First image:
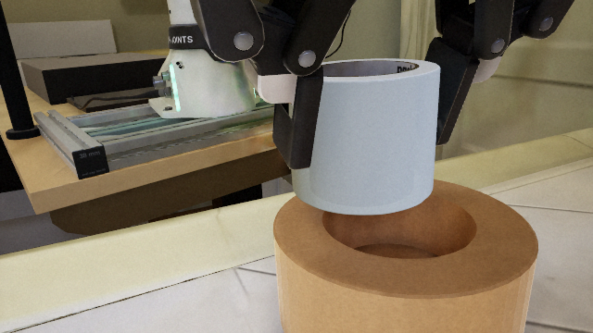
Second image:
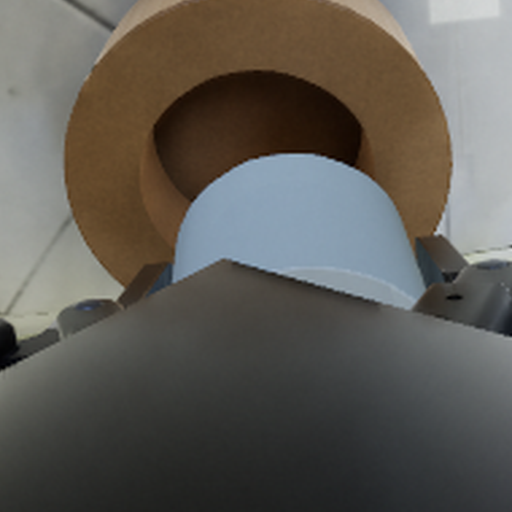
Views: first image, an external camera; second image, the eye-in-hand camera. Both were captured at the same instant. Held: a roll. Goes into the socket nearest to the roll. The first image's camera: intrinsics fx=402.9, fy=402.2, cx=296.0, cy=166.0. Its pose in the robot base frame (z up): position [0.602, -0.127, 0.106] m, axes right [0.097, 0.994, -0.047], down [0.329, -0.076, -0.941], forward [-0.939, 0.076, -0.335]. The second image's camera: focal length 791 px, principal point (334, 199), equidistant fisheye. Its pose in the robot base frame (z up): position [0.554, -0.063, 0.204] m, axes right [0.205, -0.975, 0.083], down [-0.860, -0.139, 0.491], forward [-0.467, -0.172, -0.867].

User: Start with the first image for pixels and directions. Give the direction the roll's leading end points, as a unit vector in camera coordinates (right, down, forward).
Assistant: [0.06, 0.93, 0.36]

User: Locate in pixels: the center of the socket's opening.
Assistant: (396, 218)

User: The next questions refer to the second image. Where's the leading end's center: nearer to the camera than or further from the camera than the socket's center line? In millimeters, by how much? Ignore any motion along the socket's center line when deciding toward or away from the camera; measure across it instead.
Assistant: Further, 16.0 mm

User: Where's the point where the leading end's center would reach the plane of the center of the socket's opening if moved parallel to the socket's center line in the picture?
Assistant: (290, 236)

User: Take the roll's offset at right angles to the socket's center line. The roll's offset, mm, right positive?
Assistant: 7.7 mm

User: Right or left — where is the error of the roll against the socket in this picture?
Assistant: Right

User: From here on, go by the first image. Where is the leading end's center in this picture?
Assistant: (360, 184)

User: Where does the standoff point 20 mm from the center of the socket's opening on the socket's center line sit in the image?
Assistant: (398, 170)

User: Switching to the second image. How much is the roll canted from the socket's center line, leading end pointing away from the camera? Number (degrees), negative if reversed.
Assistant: 1

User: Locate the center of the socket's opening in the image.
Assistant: (257, 182)

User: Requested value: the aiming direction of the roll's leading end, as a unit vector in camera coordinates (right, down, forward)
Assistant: [-0.11, -0.47, 0.87]

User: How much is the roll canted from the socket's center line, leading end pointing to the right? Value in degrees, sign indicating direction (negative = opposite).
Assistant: -1

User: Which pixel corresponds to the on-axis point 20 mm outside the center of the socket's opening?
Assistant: (257, 224)

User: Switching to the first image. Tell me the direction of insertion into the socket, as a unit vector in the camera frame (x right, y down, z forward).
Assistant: [0.05, 0.94, 0.33]

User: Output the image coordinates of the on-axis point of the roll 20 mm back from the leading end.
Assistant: (360, 138)

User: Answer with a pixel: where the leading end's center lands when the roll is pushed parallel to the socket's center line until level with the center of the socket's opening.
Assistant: (360, 205)

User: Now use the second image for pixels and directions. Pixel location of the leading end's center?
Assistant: (291, 257)

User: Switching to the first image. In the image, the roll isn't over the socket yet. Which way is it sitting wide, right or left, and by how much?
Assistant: Left, 14.3 mm

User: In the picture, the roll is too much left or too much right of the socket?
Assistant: Too much left
